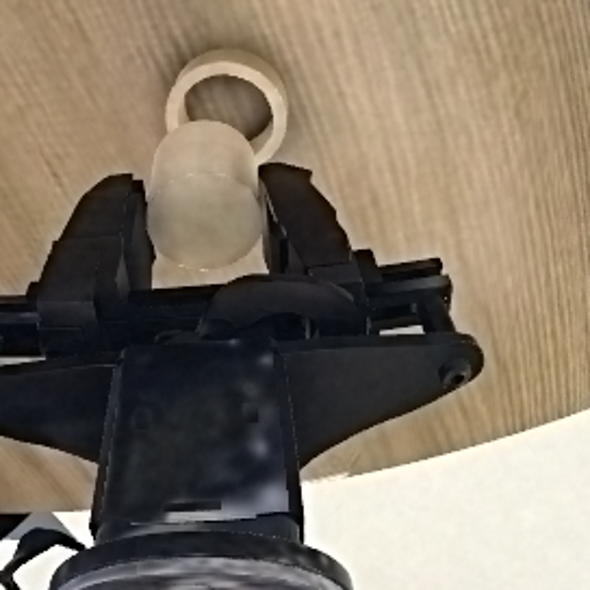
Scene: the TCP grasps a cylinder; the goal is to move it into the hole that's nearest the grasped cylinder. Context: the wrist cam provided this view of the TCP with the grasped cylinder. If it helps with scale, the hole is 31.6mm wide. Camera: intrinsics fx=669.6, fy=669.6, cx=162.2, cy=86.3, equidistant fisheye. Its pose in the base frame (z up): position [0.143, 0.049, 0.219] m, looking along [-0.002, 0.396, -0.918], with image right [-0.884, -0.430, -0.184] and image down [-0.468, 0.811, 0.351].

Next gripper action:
Swing the cylinder's back end 7 degrees left, pivoting on its leading end. Shift the cylinder 2.5 mm right and 1.0 mm away from the camera. Then slide it straight in.

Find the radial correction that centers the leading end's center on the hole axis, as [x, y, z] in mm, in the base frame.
[-2.7, 0.4, 0.0]

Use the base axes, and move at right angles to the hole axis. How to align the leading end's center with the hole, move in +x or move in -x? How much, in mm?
-x, 2.7 mm

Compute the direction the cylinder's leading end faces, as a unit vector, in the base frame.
[0.12, 0.06, -0.99]
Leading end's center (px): (204, 166)
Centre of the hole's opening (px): (225, 120)
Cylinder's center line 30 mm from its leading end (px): (204, 223)
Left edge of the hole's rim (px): (178, 108)
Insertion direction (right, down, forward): [0.18, -0.35, 0.92]
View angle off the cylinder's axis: 28 degrees
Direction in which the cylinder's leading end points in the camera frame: [0.05, -0.36, 0.93]
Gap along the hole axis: 36.8 mm
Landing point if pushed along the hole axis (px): (218, 115)
